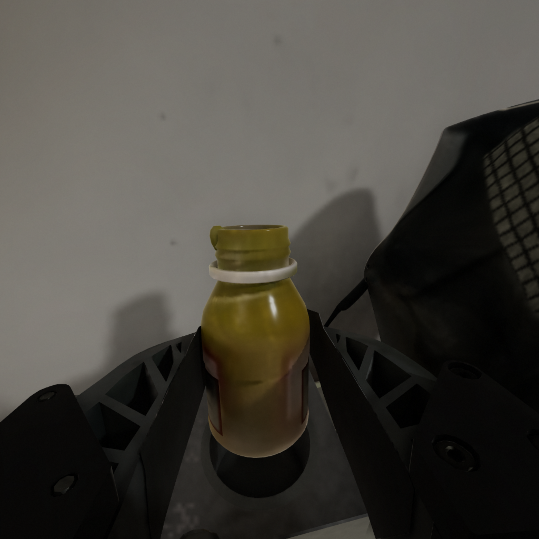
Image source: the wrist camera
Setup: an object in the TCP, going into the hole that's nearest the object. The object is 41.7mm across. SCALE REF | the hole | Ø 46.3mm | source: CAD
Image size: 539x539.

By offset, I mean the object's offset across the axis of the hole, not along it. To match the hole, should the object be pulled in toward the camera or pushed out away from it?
Pushed out
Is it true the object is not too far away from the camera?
Yes
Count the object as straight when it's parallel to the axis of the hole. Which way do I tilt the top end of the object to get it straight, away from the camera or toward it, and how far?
Toward the camera, 13 degrees
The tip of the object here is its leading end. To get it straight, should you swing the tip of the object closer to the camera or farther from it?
farther
